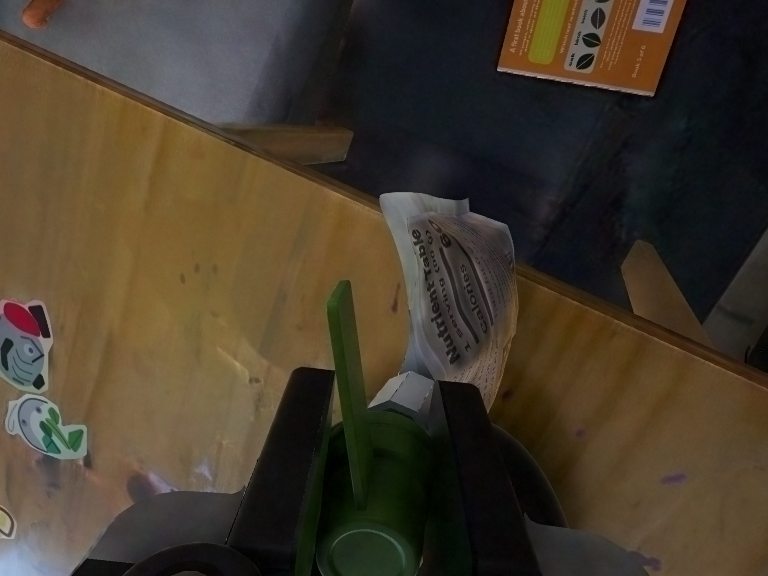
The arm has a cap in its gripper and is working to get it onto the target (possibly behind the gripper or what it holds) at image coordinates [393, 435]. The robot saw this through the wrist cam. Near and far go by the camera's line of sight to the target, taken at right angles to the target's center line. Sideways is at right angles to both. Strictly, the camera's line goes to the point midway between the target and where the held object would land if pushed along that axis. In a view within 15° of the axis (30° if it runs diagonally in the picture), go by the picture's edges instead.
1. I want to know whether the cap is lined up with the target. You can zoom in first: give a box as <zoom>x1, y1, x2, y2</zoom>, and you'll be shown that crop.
<zoom>240, 336, 480, 576</zoom>
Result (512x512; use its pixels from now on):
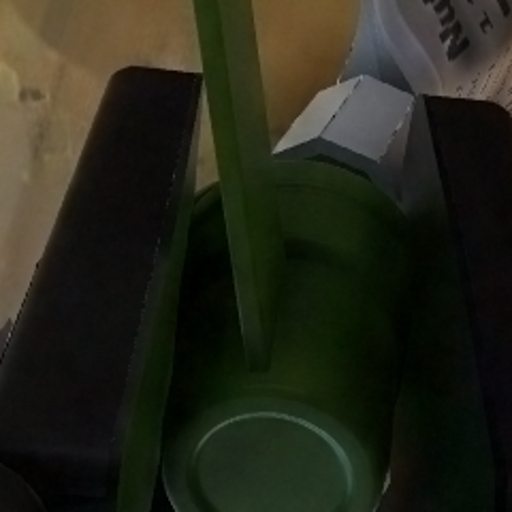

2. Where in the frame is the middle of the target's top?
(328, 213)

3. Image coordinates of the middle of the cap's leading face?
(300, 264)

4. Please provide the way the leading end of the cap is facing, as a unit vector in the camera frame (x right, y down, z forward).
[0.09, -0.29, 0.95]

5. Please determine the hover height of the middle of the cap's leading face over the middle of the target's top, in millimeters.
4.2

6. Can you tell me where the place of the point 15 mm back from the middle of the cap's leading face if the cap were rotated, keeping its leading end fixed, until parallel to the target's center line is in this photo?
(221, 397)

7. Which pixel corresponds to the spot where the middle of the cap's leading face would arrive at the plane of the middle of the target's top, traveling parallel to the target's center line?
(317, 235)

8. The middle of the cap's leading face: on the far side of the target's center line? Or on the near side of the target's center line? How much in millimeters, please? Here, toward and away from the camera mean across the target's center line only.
2.2 mm to the far side

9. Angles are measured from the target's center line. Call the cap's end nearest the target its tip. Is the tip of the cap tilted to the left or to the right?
The tip is tilted to the left.

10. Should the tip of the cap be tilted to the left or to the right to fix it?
The tip should be tilted to the right.

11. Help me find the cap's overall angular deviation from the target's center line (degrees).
14
